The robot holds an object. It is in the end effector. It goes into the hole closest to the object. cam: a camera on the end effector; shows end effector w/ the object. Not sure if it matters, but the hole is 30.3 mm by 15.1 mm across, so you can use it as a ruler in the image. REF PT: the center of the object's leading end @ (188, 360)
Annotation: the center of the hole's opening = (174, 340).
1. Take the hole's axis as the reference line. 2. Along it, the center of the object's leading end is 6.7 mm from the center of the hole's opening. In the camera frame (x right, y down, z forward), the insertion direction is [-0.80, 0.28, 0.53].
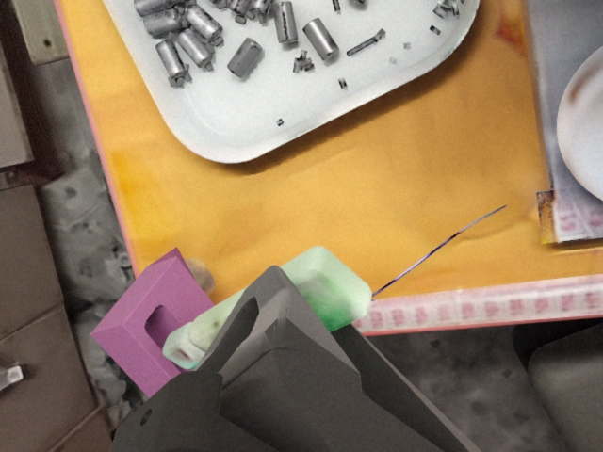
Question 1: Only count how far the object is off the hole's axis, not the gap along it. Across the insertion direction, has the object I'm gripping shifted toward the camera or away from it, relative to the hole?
It has shifted toward the camera.

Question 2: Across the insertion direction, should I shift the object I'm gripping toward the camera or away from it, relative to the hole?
I should shift it away from the camera.

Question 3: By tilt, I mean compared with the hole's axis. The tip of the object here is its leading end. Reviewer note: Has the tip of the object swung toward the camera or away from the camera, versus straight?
The tip has swung 6.2° away from the camera.

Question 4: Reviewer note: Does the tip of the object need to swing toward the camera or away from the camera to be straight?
The tip needs to swing 6.2° toward the camera.

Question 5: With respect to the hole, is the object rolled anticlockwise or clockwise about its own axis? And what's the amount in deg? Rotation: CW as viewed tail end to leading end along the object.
8.9° anticlockwise

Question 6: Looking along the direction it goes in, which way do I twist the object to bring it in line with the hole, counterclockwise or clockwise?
Twist it 8.9° clockwise.

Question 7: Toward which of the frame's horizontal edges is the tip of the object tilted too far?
Toward the bottom edge
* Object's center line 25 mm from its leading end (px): (227, 340)
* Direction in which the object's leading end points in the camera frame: [-0.69, 0.44, 0.58]
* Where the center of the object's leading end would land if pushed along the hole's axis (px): (176, 363)
